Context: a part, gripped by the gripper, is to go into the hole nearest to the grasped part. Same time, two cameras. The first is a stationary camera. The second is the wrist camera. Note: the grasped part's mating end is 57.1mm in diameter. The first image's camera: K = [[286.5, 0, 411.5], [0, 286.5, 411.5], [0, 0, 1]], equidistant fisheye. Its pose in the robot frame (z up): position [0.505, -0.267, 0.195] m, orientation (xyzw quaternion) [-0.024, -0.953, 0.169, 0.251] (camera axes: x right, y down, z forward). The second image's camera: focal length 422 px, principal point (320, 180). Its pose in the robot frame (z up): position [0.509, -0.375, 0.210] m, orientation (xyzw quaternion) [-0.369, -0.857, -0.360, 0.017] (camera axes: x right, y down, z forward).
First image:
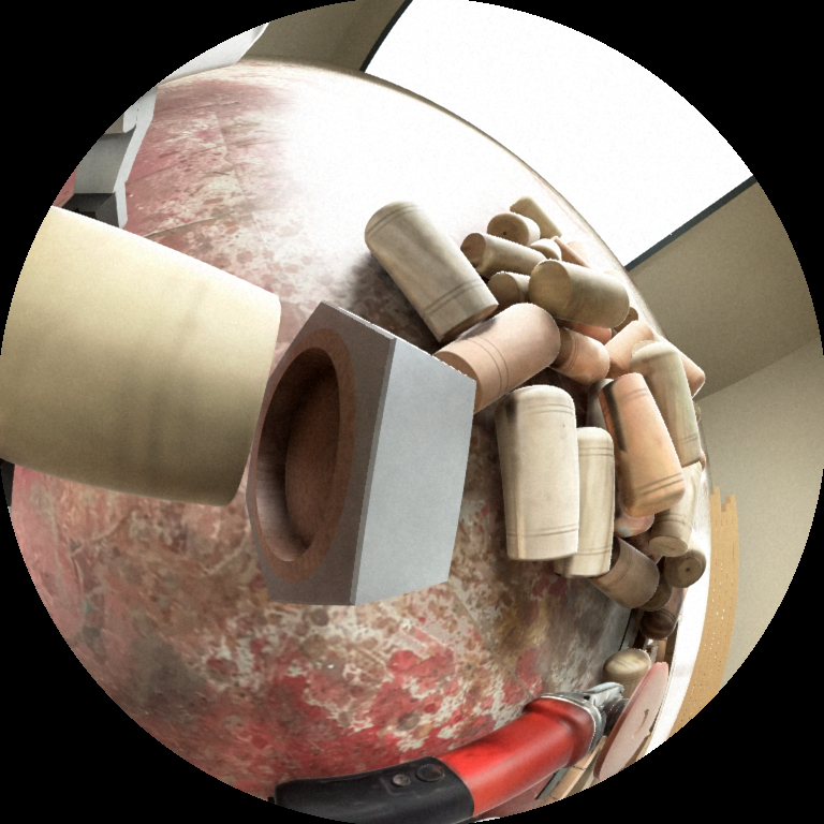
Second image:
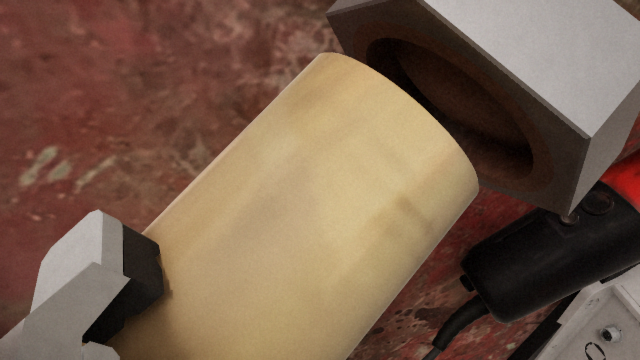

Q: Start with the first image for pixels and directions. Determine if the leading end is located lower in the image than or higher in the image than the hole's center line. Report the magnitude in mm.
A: Higher, 10.9 mm

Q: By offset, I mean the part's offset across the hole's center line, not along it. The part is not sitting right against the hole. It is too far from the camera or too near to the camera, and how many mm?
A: Too far from the camera, by 3.1 mm.

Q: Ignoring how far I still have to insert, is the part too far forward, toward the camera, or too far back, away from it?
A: It's too far back.
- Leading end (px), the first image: (240, 398)
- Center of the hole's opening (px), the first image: (284, 450)
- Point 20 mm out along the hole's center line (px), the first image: (213, 436)
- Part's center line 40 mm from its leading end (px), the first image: (105, 358)
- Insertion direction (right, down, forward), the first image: [0.70, 0.23, 0.68]
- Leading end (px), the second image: (394, 127)
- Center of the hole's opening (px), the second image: (441, 113)
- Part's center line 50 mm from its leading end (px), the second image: (271, 264)
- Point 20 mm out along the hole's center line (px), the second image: (397, 164)
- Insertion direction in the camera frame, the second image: [0.66, -0.75, 0.06]
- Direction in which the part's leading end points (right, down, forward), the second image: [0.67, -0.74, 0.06]
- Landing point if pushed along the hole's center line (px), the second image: (428, 88)
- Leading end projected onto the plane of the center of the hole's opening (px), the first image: (288, 411)

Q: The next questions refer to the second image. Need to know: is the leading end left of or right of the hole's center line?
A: Left

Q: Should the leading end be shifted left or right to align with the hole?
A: Right
